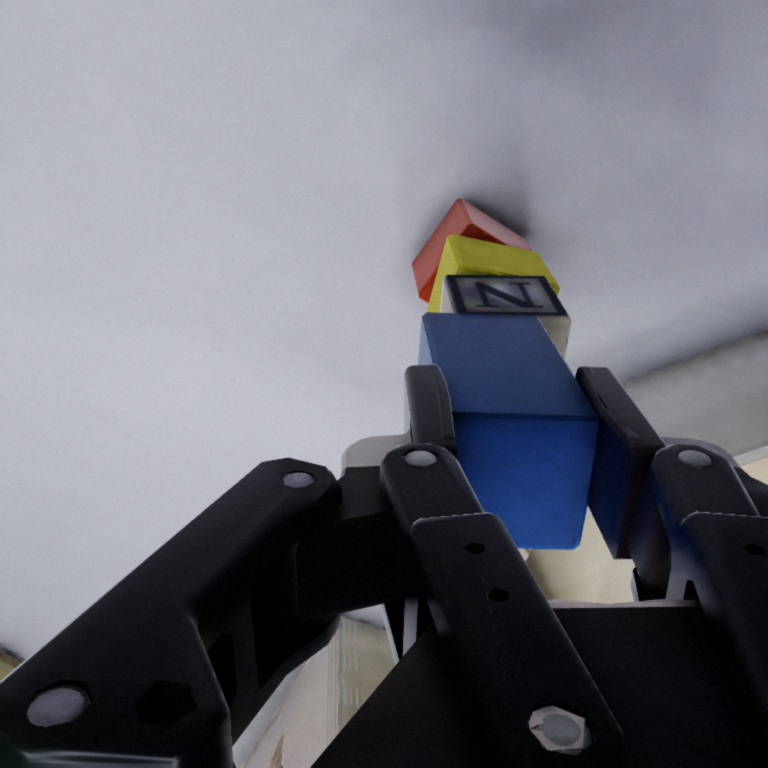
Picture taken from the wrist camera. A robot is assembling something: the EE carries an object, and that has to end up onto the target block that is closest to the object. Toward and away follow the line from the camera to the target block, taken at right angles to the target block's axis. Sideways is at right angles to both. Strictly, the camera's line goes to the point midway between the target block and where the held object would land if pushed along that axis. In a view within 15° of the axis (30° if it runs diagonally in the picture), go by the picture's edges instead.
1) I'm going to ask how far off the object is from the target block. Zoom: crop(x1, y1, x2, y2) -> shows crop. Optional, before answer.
crop(220, 280, 580, 640)
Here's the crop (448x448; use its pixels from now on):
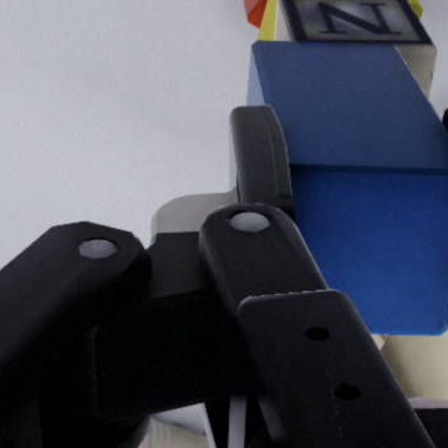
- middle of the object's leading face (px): [317, 109]
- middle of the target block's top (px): [358, 110]
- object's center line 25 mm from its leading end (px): [335, 162]
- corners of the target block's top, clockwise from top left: [293, 42], [439, 45], [418, 172], [281, 171]
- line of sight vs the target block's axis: 30 degrees
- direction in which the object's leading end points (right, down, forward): [-0.03, -0.40, 0.92]
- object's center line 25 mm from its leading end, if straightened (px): [337, 173]
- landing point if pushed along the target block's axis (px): [314, 100]
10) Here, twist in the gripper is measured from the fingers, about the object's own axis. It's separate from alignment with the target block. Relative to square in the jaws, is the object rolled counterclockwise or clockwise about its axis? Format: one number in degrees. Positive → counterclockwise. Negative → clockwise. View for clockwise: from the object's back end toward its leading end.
-2
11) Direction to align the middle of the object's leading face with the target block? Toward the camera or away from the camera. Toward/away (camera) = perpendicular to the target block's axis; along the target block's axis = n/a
away
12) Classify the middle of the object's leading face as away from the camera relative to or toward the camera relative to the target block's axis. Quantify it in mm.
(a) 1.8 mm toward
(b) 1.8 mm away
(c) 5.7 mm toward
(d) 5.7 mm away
c
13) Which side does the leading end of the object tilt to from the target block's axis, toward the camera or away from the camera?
away
